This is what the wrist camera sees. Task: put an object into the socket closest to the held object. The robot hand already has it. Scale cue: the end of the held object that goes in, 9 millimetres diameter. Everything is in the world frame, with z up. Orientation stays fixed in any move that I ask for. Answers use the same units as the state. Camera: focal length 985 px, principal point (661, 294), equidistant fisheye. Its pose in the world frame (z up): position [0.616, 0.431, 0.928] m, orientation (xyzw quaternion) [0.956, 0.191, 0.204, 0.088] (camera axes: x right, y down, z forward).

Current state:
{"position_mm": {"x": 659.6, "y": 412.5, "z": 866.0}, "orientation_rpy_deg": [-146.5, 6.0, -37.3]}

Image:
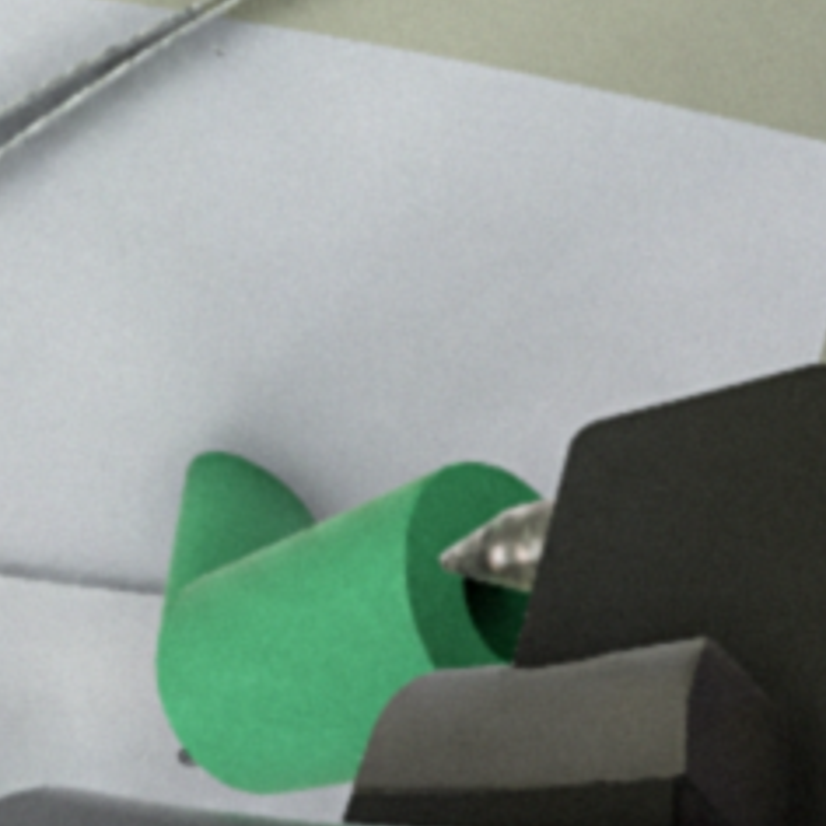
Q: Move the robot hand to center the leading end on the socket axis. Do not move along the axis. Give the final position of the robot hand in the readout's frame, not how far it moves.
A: {"x": 670.8, "y": 409.6, "z": 861.9}
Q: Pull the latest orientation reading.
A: [-146.5, 6.0, -37.3]
